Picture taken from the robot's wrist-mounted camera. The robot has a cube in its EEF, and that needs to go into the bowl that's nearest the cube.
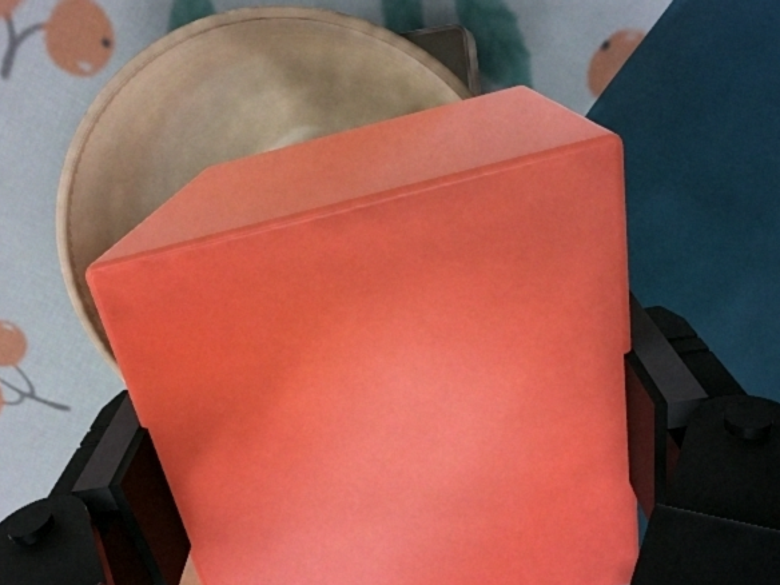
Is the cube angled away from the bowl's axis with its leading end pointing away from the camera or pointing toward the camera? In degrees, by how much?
Away, 1°

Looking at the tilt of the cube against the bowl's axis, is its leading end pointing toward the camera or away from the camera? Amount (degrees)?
Away, 1°

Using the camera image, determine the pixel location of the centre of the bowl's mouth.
(297, 266)

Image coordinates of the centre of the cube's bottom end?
(391, 284)

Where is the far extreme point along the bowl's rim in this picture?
(264, 451)

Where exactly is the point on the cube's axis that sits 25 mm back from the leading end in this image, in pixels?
(391, 328)

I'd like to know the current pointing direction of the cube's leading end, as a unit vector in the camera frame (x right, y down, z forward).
[-0.01, -0.40, 0.91]

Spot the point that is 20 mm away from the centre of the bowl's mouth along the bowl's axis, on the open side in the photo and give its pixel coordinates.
(285, 298)

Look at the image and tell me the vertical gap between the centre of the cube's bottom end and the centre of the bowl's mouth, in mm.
9.8 mm

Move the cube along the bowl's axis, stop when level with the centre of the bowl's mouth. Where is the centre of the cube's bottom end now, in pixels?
(392, 270)

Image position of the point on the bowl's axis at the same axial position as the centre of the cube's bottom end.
(291, 281)
